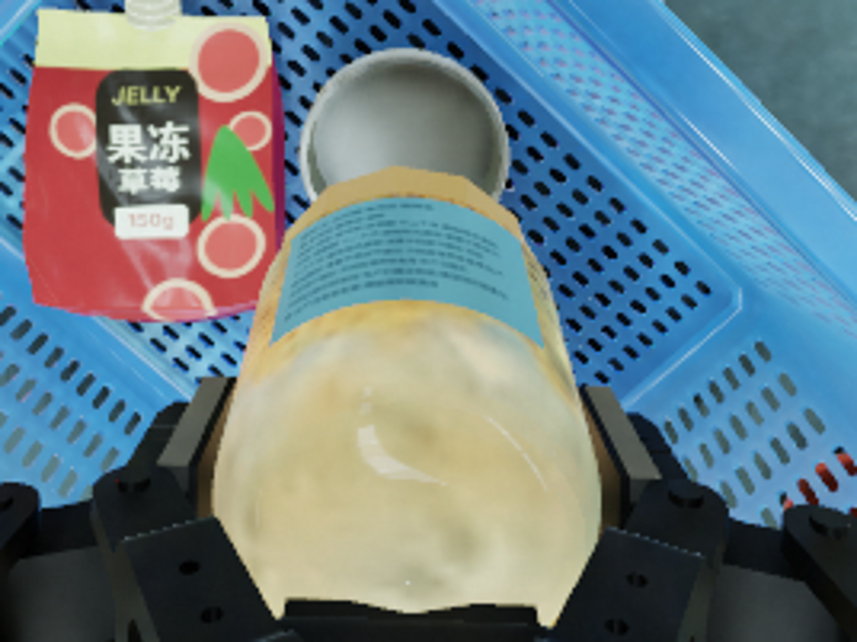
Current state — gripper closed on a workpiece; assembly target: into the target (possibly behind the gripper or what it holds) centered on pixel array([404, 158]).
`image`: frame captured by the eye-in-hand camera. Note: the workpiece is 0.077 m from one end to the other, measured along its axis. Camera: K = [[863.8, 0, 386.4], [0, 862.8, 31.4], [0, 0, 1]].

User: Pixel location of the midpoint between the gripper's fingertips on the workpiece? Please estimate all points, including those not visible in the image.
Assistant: (404, 428)
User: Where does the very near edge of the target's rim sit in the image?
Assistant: (403, 63)
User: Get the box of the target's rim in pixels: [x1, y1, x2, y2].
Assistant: [307, 64, 500, 248]
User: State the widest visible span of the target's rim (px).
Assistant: 194 px
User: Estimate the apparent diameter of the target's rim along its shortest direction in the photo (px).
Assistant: 183 px
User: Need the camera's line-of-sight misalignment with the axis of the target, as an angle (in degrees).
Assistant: 19°
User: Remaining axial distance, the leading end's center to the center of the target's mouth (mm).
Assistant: Can't tell exactly from this far: roughly 56 to 86 mm. A closer look would help.
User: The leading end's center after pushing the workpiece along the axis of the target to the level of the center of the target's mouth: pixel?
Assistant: (404, 169)
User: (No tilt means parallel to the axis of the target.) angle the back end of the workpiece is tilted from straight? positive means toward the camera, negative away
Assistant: -8°
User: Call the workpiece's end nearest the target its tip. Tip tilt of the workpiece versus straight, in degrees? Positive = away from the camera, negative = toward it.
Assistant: -8°
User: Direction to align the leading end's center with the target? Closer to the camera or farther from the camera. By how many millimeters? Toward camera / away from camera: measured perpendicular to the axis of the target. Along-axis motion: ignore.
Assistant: closer, 3.7 mm
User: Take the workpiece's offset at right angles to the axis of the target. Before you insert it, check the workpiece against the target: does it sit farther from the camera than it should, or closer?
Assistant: Farther
